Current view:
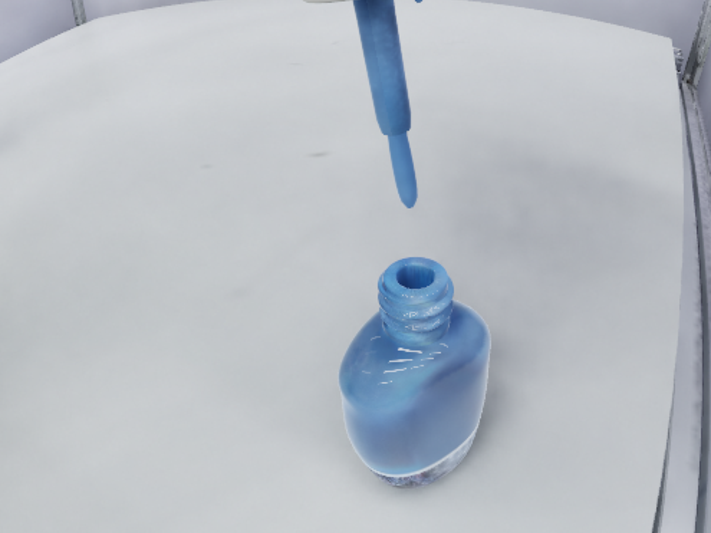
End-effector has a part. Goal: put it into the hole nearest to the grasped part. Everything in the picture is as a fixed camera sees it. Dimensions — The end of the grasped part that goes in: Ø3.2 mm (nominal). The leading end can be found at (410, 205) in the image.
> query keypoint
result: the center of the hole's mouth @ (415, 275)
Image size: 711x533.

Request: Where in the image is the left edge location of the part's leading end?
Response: (401, 206)

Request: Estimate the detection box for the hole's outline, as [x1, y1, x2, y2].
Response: [396, 263, 434, 287]

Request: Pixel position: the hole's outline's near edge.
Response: (415, 288)

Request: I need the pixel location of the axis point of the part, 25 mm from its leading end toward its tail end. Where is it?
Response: (382, 52)

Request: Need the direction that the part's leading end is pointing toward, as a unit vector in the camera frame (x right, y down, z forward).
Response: [0.08, 0.63, 0.78]

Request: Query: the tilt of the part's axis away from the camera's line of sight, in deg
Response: 54°

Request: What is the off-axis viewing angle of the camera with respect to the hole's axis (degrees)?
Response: 51°

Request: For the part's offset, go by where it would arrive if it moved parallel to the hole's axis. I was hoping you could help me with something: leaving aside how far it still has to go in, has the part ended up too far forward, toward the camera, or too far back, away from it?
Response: back

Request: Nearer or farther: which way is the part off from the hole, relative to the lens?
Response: Farther

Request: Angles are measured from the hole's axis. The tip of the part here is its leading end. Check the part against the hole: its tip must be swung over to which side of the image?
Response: Left

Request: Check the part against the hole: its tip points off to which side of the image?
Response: Right

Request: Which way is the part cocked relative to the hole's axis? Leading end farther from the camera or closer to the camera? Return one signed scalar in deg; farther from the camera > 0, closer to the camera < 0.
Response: 4

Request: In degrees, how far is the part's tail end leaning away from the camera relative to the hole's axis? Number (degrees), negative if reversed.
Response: -4

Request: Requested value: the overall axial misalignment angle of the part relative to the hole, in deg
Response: 9°
